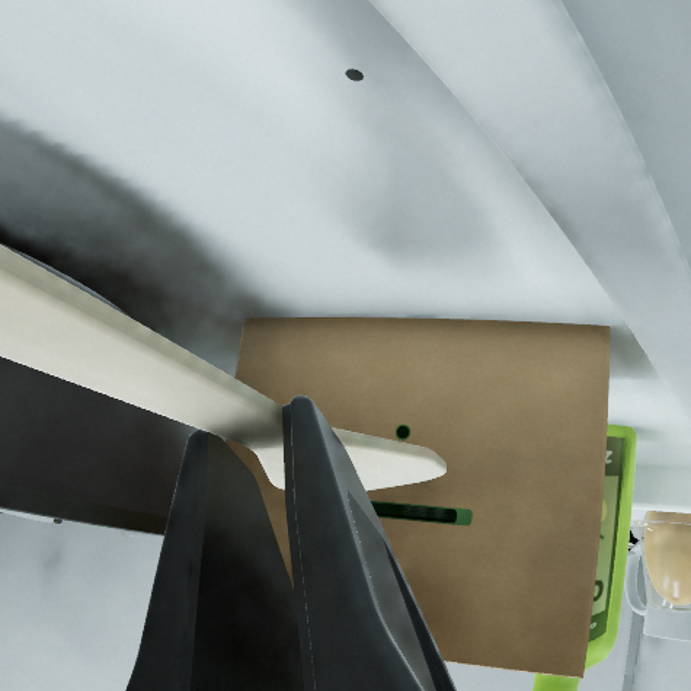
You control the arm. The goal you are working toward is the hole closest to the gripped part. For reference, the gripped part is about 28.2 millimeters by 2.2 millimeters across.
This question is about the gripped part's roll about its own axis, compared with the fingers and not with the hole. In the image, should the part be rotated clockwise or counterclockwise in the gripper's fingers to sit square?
counterclockwise

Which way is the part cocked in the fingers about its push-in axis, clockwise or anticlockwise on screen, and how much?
clockwise, 7°

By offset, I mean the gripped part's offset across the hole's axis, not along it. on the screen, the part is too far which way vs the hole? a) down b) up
b

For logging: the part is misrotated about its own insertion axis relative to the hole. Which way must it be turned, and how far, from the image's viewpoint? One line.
clockwise 13 degrees

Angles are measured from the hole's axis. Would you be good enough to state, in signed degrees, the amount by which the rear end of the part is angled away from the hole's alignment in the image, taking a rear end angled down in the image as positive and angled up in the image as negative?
+2°

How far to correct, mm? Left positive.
3 mm

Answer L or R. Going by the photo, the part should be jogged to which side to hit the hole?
L

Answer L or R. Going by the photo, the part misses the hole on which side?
R
